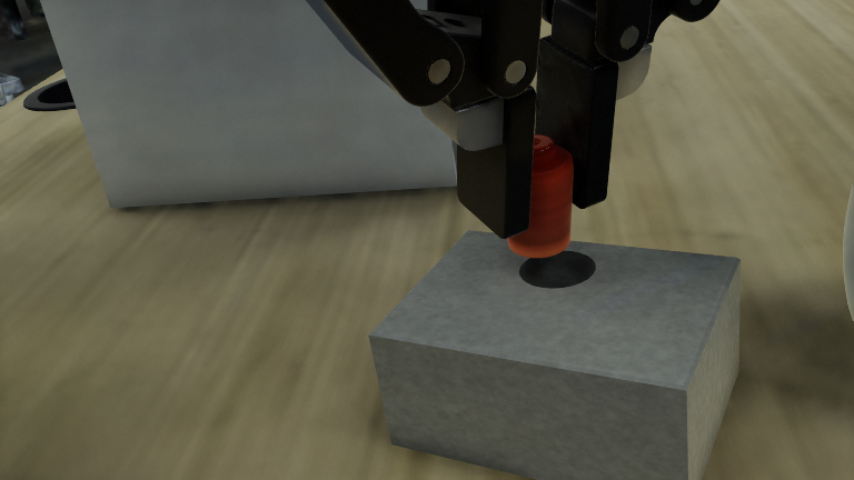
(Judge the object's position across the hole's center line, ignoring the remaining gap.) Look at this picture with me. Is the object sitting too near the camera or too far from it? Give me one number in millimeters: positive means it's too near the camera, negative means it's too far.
-4 mm
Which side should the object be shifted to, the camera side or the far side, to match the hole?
The camera side, 4 mm.
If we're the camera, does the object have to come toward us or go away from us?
toward us
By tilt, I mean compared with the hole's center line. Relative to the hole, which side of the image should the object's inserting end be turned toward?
Right
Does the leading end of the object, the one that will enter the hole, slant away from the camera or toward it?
away
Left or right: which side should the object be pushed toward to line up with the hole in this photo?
right
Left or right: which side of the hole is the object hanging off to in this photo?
left
